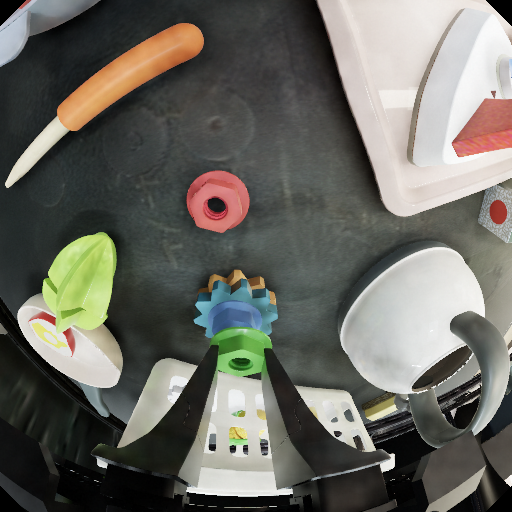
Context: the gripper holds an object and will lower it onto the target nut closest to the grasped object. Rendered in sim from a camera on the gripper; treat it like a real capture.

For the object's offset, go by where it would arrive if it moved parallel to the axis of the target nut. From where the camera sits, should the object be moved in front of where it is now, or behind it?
behind
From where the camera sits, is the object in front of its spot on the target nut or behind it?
in front
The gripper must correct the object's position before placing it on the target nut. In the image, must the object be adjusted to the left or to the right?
To the left
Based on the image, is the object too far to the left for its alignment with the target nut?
No
